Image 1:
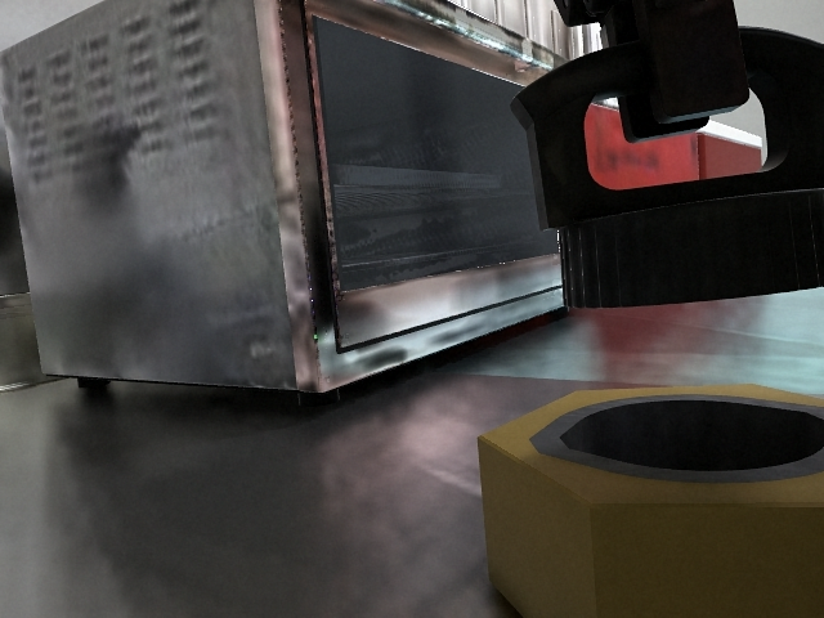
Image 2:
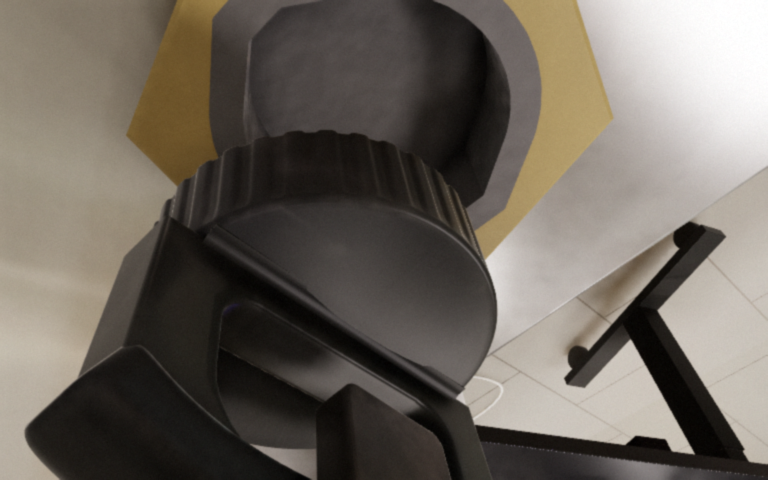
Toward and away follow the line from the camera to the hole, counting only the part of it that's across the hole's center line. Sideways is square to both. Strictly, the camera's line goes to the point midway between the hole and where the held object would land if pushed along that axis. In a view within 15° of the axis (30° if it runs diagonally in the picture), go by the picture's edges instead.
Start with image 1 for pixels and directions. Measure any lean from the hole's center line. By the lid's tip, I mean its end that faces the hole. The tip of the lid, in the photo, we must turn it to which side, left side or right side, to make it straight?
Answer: left

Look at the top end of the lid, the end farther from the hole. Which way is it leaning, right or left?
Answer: Left

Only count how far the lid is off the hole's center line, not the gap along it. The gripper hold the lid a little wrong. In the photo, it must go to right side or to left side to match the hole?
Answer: Left side

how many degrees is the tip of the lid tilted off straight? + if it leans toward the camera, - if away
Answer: +2°

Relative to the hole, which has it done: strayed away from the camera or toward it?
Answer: toward

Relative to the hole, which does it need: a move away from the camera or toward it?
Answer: away
